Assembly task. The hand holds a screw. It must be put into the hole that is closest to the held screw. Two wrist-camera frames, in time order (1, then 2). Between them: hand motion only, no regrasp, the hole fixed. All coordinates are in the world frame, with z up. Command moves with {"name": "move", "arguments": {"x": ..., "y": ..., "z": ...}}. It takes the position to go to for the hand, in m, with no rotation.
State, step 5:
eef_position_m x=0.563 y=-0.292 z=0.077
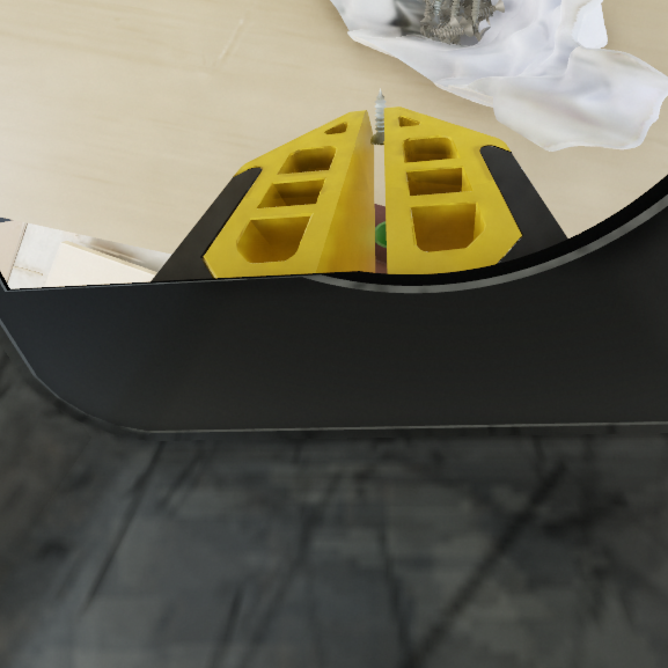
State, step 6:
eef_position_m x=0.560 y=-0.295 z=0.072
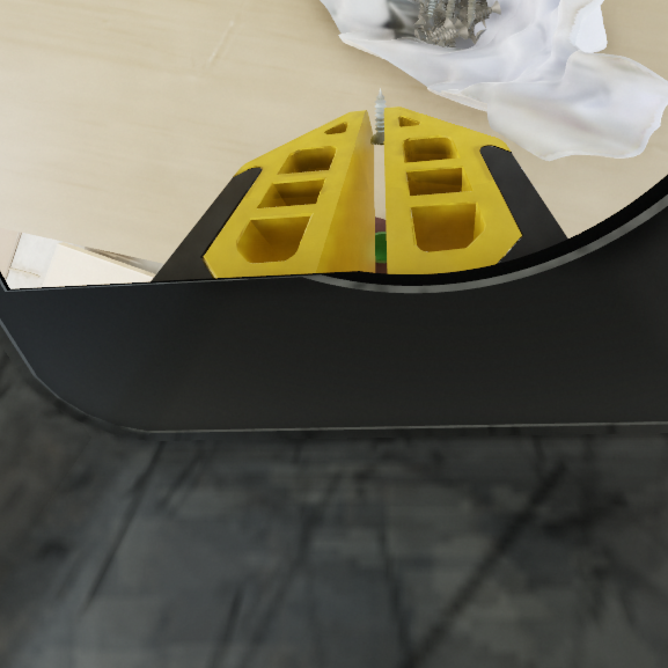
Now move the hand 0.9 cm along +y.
{"name": "move", "arguments": {"x": 0.560, "y": -0.286, "z": 0.072}}
